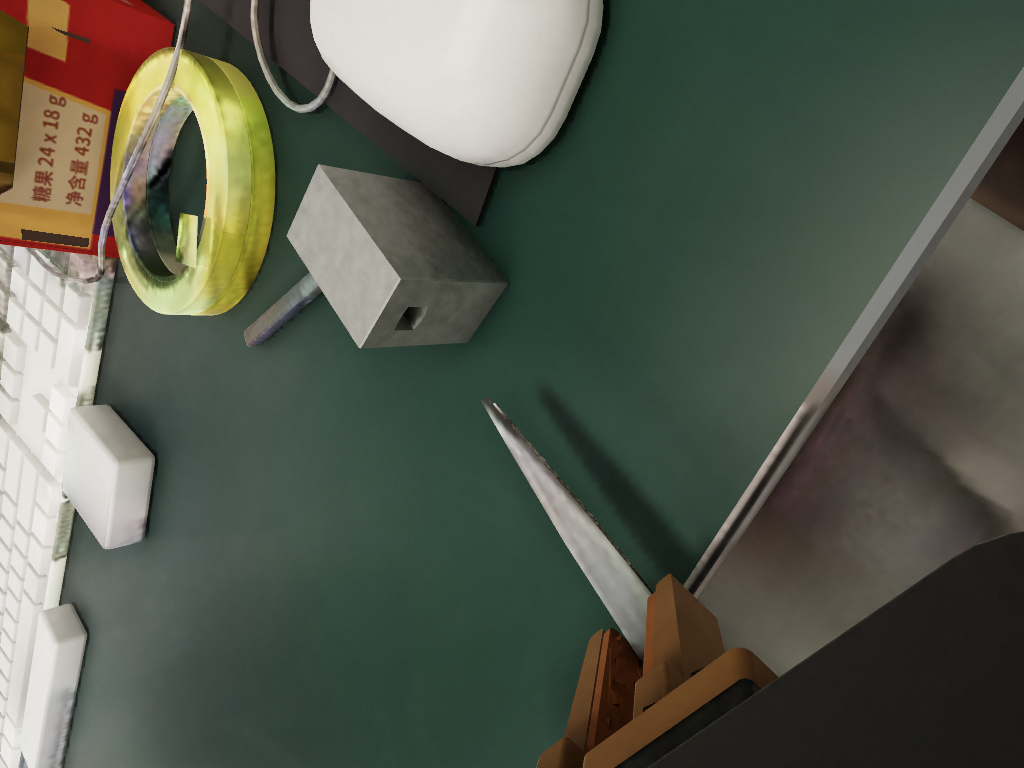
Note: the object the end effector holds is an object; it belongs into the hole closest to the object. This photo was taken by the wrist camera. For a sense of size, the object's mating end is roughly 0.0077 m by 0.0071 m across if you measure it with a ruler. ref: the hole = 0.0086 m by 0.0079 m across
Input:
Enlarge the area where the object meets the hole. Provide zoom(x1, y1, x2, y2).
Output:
zoom(310, 220, 570, 480)
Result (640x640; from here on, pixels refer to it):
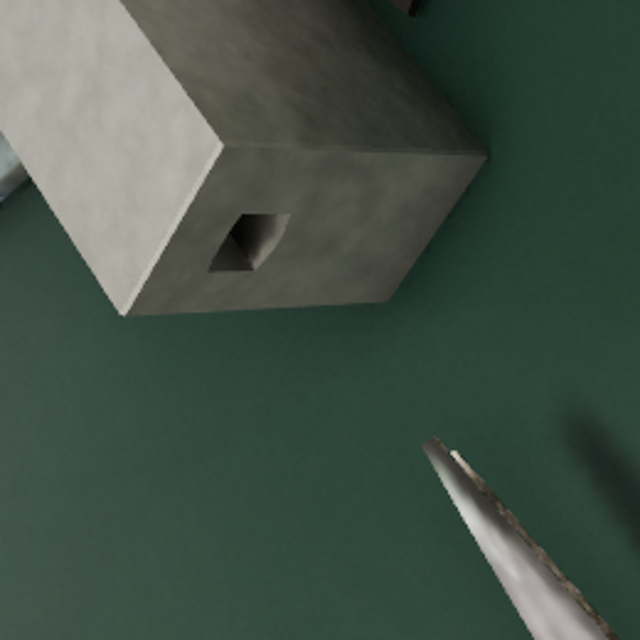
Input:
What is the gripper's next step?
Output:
Turn the object 28.4° anticlockwise, as seen from its tail end. Move the object 3.7 mm to the left and 2.1 mm toward the viewer. Then guide it straight in.
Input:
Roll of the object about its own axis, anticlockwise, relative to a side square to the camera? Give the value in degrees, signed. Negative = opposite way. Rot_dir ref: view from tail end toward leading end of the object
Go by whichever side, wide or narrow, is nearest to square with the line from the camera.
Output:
9.3
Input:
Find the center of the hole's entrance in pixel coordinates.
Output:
(250,243)
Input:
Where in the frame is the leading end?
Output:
(440,448)
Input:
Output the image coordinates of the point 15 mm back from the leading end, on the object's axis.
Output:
(521,562)
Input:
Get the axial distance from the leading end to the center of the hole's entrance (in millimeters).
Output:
31.5
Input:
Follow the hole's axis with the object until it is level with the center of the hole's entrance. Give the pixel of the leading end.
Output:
(284,232)
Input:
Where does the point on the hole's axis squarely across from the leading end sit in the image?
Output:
(405,462)
